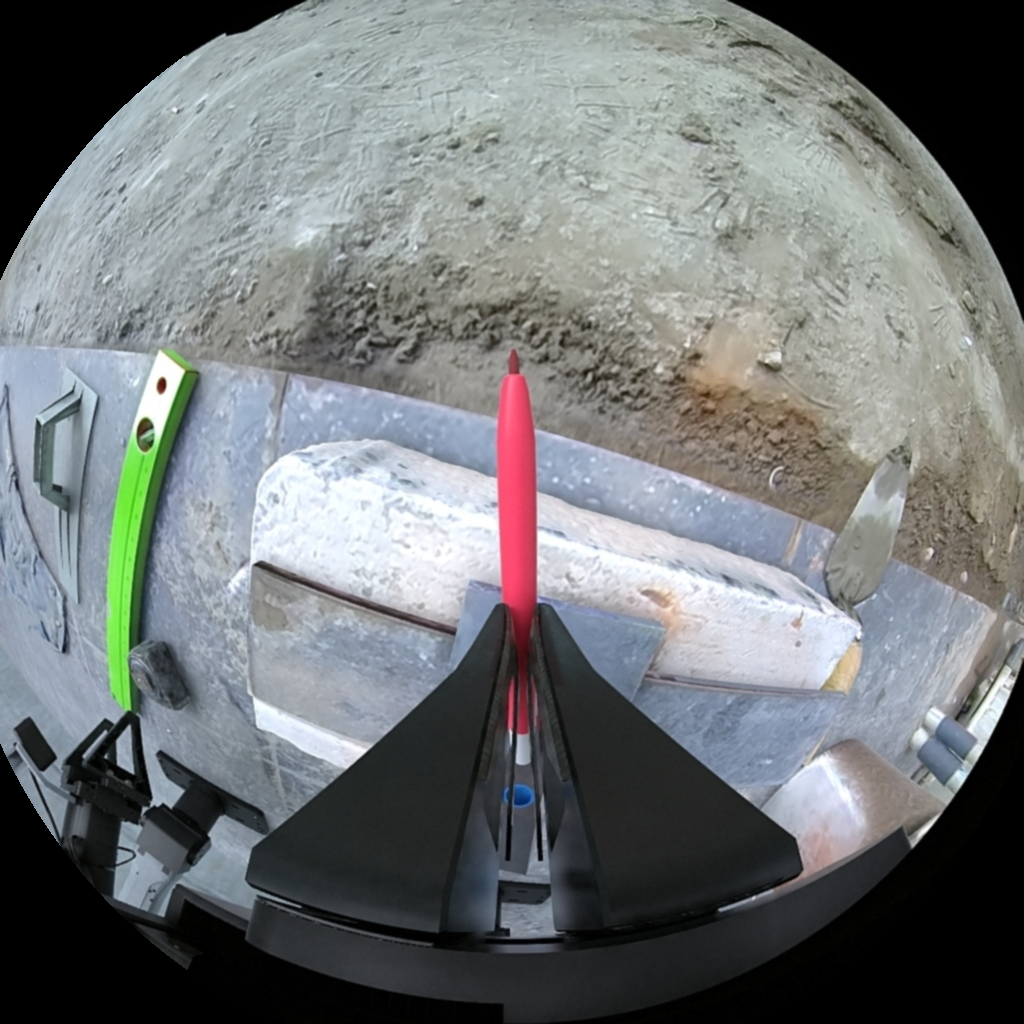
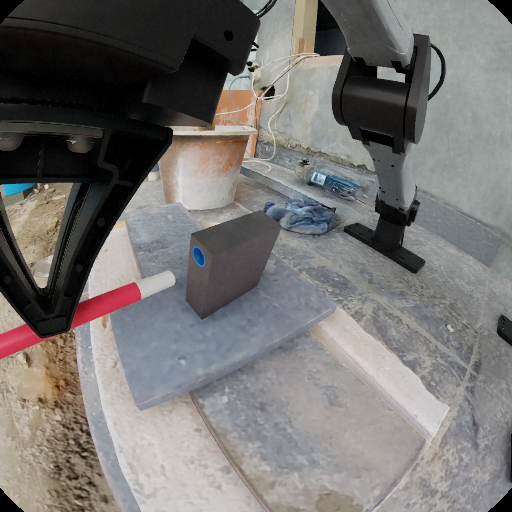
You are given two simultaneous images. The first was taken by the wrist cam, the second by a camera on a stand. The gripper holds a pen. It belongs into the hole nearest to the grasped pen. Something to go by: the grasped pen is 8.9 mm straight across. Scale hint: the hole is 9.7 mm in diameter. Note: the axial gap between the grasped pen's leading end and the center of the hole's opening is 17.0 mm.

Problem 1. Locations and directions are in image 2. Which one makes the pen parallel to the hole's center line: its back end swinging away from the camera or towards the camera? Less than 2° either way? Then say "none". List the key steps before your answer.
If it were straight, the pen would be seen about 70° from end-on
It's seen about 62° from end-on
Its back end leans 70 - 62 = 8° towards the camera, so its leading end points away from the camera
=> away

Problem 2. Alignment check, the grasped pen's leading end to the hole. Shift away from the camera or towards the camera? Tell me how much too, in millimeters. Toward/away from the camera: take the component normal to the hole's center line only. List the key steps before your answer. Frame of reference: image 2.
Image 2: leading end at (171, 277), hole at (198, 256)
Image 1: leading end at (522, 757), hole at (518, 795)
Let g be the gap along the axis, d the offset away from image 2's camera, and s the offset downward in image 2
s ≈ 4.2 mm
In image 2 it looks 16.8 mm out along the axis: 0.88 g + 0.47 d - 0.01 s = 16.8
In image 1 it looks -0.1 mm across the axis (right is positive): 0.72 d - 0.69 s = -0.1
Solving: g = 17.1 mm, d = 3.9 mm
=> towards, 3.9 mm

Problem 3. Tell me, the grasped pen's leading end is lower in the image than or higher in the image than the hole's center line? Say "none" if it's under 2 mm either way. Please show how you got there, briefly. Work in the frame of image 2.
Leading end at (171, 277), hole at (198, 256)
Gap along the axis ≈ 17.0 mm
Pushed straight in, it lands at (198, 265)
Its miss has a component of 8.0 px down in the image
Scale that way ≈ 1.89 px/mm
Offset = 8.0 / 1.89 = 4.2 mm
=> lower

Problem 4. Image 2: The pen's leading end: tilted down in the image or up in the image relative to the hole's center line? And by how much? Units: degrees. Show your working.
Leading end at (171, 277)
50 mm back along its center line: (78, 314)
If it were straight, that would be at (81, 320)
The difference has a component of 6.6 px up in the image
At about 2.36 px/mm, that's 6.6 / 2.36 = 2.8 mm
Its back end leans asin(2.8 / 50) = 3° that way, so its leading end points down in the image
=> down, 3°

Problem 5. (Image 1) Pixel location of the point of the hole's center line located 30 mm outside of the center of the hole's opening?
(524, 745)

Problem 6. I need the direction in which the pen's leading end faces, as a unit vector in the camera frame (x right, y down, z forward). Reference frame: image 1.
[0.03, 0.94, 0.33]

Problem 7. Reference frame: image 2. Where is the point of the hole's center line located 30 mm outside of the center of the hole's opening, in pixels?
(147, 278)

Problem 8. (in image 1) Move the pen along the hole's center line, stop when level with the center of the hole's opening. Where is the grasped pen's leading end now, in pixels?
(519, 784)

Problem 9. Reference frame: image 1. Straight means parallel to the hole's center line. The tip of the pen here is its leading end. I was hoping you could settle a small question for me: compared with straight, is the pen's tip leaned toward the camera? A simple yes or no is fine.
No

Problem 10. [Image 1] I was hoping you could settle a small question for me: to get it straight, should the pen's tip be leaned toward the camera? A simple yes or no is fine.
Yes
